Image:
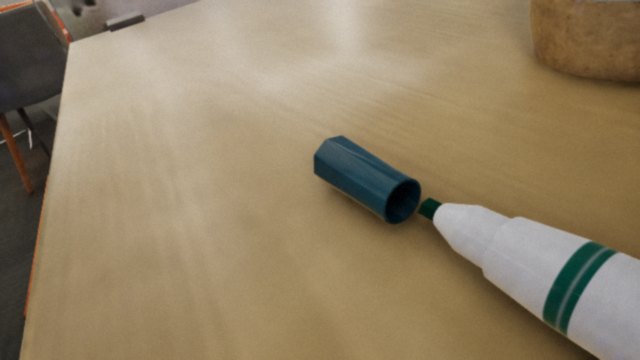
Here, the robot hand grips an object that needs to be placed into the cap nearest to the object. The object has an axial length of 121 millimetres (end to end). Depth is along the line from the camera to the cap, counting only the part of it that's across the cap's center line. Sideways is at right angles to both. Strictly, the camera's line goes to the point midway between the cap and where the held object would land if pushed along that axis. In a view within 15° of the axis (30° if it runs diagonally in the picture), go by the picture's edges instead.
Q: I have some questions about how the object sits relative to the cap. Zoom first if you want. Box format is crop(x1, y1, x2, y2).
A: crop(350, 110, 510, 270)
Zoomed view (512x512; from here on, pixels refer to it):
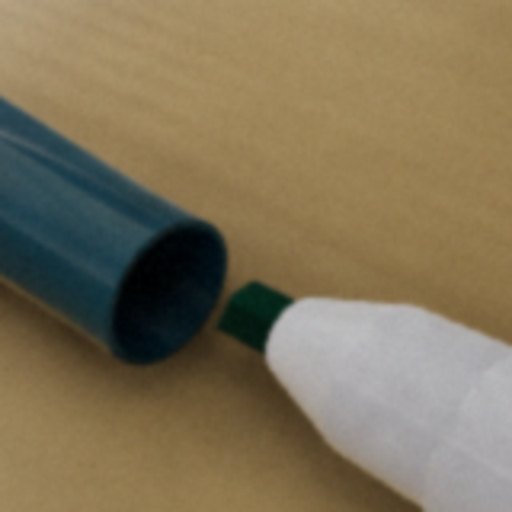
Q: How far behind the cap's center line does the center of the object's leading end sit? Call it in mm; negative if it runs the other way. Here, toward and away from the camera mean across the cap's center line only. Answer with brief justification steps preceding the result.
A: Leading end at (223, 305), cap at (169, 294)
Gap along the axis ≈ 6.2 mm
Pushed straight in, it lands at (170, 273)
Its miss has a component of 9.9 px toward the viewer
Scale that way ≈ 6.84 px/mm
Offset = 9.9 / 6.84 = 1.4 mm
Answer: -1.4
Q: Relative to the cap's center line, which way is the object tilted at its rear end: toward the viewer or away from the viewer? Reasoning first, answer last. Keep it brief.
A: Leading end at (223, 305)
20 mm back along its center line: (435, 420)
If it were straight, that would be at (433, 433)
The difference has a component of 4.8 px toward the viewer
At about 6.1 px/mm, that's 4.8 / 6.1 = 0.8 mm
Its rear end leans asin(0.8 / 20) = 2° that way, so its leading end points away from the viewer
Answer: Toward
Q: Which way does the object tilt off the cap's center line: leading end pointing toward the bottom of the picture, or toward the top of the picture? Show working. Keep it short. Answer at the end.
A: Leading end at (223, 305)
20 mm back along its center line: (435, 420)
If it were straight, that would be at (433, 433)
The difference has a component of 11.8 px toward the top of the picture
At about 14.3 px/mm, that's 11.8 / 14.3 = 0.8 mm
Its rear end leans asin(0.8 / 20) = 2° that way, so its leading end points toward the bottom of the picture
Answer: Down
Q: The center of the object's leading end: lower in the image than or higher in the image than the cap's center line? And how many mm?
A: Higher, 1.6 mm
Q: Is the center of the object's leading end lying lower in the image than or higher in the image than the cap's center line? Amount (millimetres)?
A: Higher, 1.6 mm
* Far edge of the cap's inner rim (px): (205, 316)
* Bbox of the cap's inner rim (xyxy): [112, 227, 222, 359]
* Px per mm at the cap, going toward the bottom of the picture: 11.4
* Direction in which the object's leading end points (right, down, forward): [-0.53, -0.35, 0.77]
